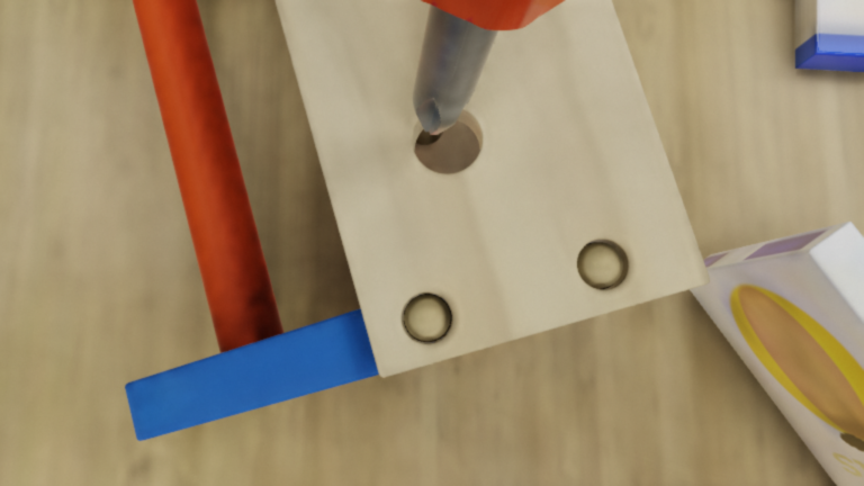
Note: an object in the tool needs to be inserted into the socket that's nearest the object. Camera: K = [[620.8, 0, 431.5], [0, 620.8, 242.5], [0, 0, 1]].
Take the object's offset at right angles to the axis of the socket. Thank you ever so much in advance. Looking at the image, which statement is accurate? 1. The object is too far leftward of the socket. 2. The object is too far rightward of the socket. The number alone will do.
1
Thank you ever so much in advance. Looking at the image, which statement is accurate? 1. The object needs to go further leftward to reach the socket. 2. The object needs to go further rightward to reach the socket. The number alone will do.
2
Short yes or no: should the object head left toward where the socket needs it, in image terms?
No
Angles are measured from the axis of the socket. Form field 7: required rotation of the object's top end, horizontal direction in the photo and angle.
Left, 9°
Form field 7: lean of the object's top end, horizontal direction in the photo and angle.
Right, 9°
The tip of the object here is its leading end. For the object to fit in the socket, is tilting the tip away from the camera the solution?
Yes
